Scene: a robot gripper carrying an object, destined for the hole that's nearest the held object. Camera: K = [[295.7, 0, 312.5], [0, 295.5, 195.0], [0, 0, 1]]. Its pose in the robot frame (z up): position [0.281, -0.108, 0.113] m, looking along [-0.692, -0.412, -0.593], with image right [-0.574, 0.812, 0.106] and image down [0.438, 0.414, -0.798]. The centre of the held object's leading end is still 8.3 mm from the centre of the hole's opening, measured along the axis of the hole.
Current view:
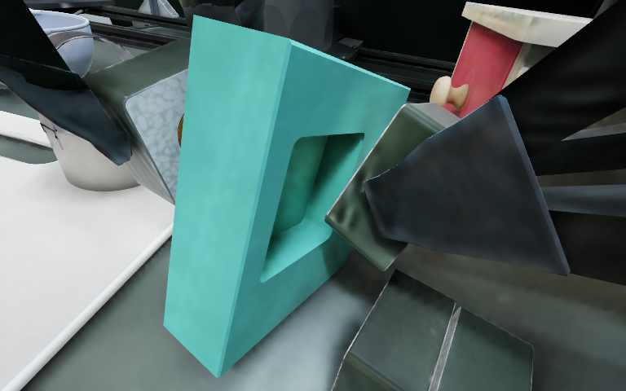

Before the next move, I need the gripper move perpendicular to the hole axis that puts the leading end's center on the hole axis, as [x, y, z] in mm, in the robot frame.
[17.0, 0.0, -11.2]

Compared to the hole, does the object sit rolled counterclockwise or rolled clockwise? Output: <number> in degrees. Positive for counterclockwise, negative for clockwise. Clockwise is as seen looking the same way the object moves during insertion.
3

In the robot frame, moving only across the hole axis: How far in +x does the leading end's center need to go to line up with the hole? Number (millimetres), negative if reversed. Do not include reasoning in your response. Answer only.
17.0

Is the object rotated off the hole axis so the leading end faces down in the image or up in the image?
Up

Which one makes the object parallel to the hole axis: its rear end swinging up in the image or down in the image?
Up

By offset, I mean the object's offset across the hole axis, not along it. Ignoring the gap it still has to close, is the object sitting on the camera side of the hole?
No

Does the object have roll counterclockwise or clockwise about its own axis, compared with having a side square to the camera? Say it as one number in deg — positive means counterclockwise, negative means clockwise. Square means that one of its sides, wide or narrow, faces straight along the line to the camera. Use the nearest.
18

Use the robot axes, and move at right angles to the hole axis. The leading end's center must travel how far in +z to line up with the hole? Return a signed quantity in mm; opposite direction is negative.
-11.2

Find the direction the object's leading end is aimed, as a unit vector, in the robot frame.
[-0.02, -0.97, 0.25]

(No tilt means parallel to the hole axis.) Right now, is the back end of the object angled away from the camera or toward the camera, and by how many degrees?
Away from the camera, 7 degrees

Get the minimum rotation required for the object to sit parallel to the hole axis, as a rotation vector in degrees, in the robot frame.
[14, 0, 1]
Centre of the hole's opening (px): [317, 201]
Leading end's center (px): [377, 157]
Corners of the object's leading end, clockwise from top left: [396, 100], [428, 100], [367, 189], [319, 222]
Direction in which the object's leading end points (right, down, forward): [-0.75, -0.61, 0.26]
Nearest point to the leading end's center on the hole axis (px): [342, 214]
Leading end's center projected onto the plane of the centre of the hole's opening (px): [353, 147]
